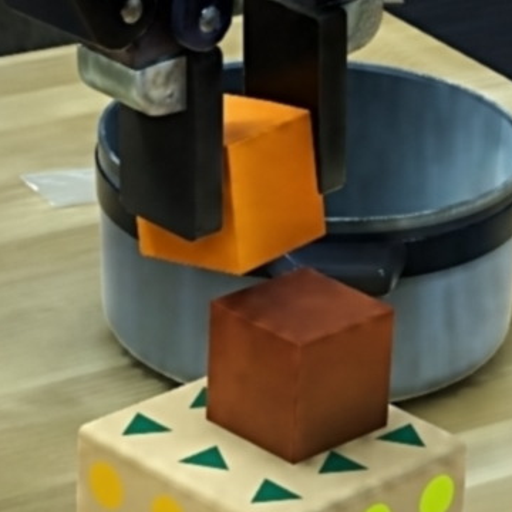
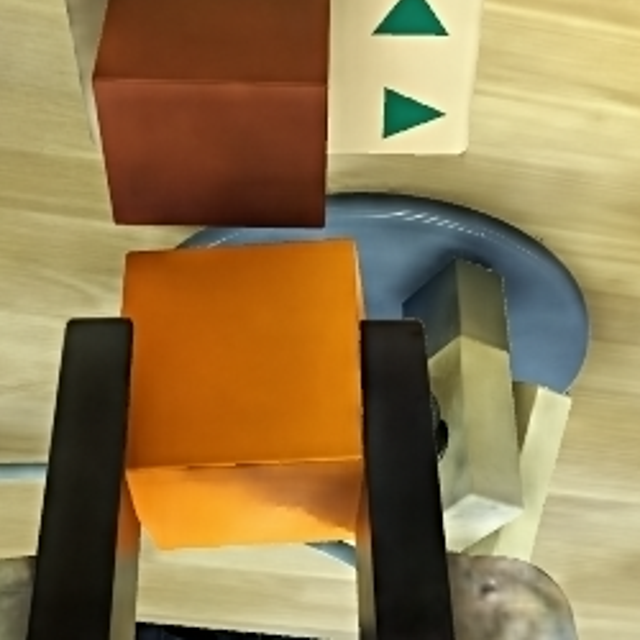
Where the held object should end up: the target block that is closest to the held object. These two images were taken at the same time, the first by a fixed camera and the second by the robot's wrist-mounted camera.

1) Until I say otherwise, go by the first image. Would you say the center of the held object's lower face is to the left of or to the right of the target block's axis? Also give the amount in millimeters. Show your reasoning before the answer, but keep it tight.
Leading end at (233, 245), target block at (302, 303)
Gap along the axis ≈ 8.3 mm
Pushed straight on, it lands at (232, 284)
Its miss has a component of 71.2 px to the left
Scale that way ≈ 5.26 px/mm
Offset = 71.2 / 5.26 = 13.5 mm
=> Left, 13.5 mm
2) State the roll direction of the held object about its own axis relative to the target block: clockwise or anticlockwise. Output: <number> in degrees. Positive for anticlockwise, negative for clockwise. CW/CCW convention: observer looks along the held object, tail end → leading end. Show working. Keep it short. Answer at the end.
Across its leading end, its midline runs from (184, 235) to (284, 255)
Matched to the target block, that would run from (189, 233) to (279, 257)
So it's rolled about 6° anticlockwise
=> 6
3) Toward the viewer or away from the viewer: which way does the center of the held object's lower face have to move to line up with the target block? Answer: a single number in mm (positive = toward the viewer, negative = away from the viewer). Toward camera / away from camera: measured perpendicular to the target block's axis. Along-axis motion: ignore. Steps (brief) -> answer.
The first image: leading end at (233, 245), target block at (302, 303)
The second image: leading end at (254, 296), target block at (214, 160)
Let g be the gap along the axis, d the offset away from the first image's camera, and s the offset to the right in the first image
s ≈ -13.5 mm
In the first image it looks 10.5 mm out along the axis: 0.91 g + 0.42 d + 0.01 s = 10.5
In the second image it looks 6.3 mm across the axis (right is positive): -0.62 d - 0.79 s = 6.3
Solving: g = 8.4 mm, d = 7.0 mm
=> 7.0
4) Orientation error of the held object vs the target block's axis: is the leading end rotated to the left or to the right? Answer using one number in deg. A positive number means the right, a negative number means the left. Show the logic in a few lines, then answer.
Leading end at (233, 245)
20 mm back along its center line: (223, 145)
If it were straight, that would be at (237, 147)
The difference has a component of 13.7 px to the left
At about 5.33 px/mm, that's 13.7 / 5.33 = 2.6 mm
Its tail end leans asin(2.6 / 20) = 7° that way, so its leading end points to the right
=> 7
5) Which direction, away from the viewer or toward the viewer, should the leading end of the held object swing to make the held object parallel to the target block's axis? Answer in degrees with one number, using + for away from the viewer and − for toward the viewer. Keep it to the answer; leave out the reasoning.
5
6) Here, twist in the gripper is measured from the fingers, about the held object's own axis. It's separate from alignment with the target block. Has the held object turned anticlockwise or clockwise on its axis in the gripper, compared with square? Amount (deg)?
Anticlockwise, 7 deg
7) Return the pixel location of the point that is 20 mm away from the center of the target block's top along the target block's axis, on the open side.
(307, 206)
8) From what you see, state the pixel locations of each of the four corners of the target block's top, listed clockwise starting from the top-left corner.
(208, 299), (305, 264), (397, 307), (299, 344)
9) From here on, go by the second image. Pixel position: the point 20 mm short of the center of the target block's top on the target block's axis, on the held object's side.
(200, 303)
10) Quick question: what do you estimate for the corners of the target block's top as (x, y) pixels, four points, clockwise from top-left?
(88, 79), (330, 85), (326, 231), (112, 227)
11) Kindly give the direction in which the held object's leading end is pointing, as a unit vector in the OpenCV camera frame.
[-0.03, -0.82, 0.58]
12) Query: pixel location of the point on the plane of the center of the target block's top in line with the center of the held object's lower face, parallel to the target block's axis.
(258, 241)
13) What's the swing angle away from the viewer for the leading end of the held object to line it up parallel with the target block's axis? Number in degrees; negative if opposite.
8
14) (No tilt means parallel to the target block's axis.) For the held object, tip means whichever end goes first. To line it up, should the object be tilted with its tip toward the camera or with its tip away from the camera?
Tilt it 8° with its tip away from the camera.
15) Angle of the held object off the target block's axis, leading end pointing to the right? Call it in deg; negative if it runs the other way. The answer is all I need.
-3
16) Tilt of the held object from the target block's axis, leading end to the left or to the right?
Left
